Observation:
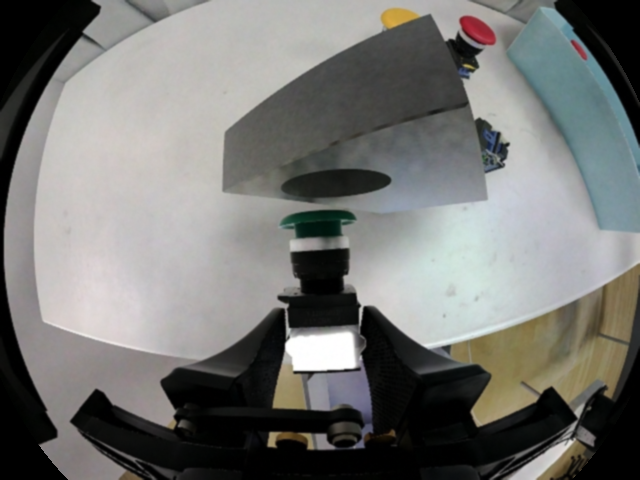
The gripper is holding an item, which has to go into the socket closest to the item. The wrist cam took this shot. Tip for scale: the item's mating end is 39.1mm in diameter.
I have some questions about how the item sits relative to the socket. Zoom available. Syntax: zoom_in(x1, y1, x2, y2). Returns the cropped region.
zoom_in(170, 120, 480, 430)
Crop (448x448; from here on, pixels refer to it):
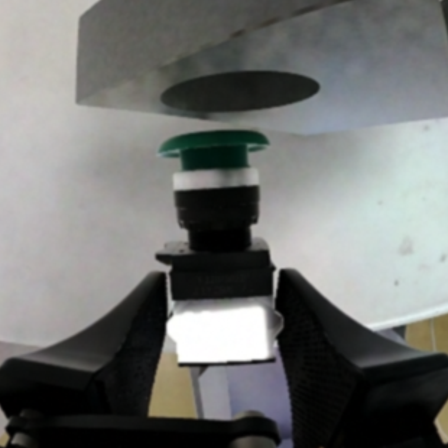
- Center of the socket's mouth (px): (240, 95)
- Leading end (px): (213, 135)
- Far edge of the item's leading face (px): (215, 141)
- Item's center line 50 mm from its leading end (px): (222, 279)
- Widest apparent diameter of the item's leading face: 101 px
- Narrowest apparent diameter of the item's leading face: 15 px
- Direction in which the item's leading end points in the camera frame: [-0.06, -1.00, 0.03]
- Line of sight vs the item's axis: 82°
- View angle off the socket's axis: 76°
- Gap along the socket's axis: 7 mm
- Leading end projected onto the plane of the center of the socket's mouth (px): (212, 115)
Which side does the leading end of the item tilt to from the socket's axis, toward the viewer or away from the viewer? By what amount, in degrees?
0°
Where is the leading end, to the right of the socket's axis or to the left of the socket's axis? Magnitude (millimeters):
Left, 9 mm
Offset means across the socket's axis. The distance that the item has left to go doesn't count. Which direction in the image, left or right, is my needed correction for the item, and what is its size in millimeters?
Right, 9 mm
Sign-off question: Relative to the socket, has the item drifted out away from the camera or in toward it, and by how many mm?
Out away from the camera, 25 mm
